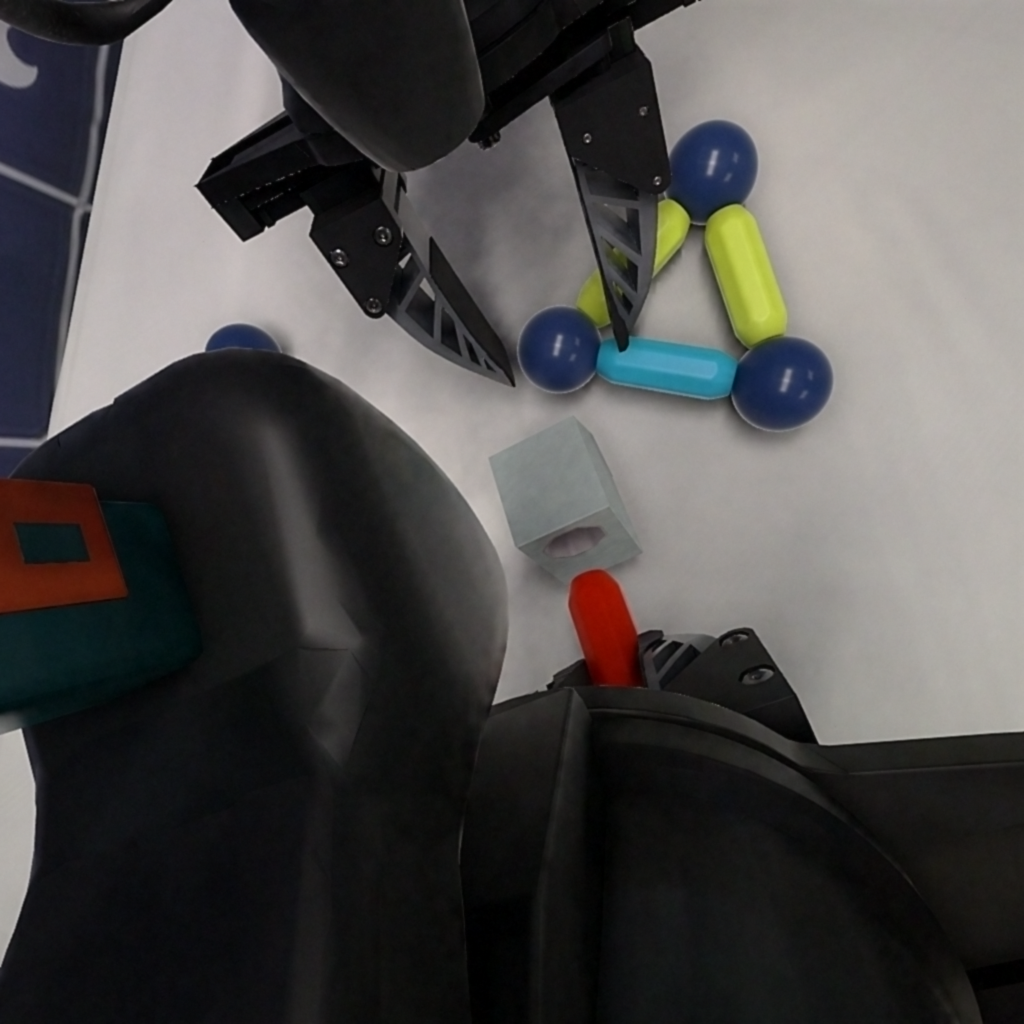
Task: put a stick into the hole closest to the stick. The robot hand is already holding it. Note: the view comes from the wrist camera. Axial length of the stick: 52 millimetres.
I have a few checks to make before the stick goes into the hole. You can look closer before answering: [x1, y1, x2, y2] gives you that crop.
[480, 450, 740, 710]
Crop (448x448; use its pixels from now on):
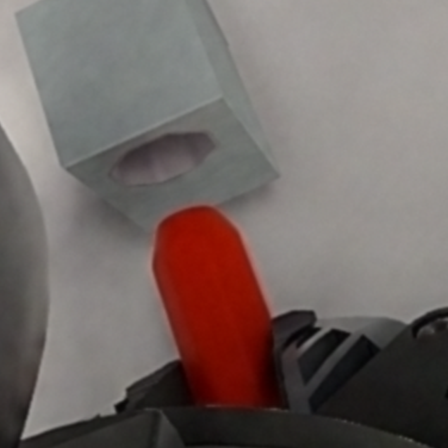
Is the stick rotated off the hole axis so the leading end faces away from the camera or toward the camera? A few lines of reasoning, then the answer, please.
Leading end at (186, 220)
30 mm back along its center line: (239, 368)
If it were straight, that would be at (240, 369)
The difference has a component of 1.5 px toward the camera
At about 1.1 px/mm, that's 1.5 / 1.1 = 1.4 mm
Its tail end leans asin(1.4 / 30) = 3° that way, so its leading end points away from the camera
Final answer: away
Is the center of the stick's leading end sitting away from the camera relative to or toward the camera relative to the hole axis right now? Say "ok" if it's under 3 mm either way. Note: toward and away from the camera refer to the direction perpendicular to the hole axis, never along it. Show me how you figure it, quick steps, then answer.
Leading end at (186, 220), hole at (164, 159)
Gap along the axis ≈ 13.5 mm
Pushed straight in, it lands at (165, 160)
Its miss has a component of 1.1 px away from the camera
Scale that way ≈ 1.96 px/mm
Offset = 1.1 / 1.96 = 0.6 mm
Final answer: ok
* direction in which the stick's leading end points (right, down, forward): [-0.24, -0.83, 0.51]
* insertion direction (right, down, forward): [-0.26, -0.84, 0.47]
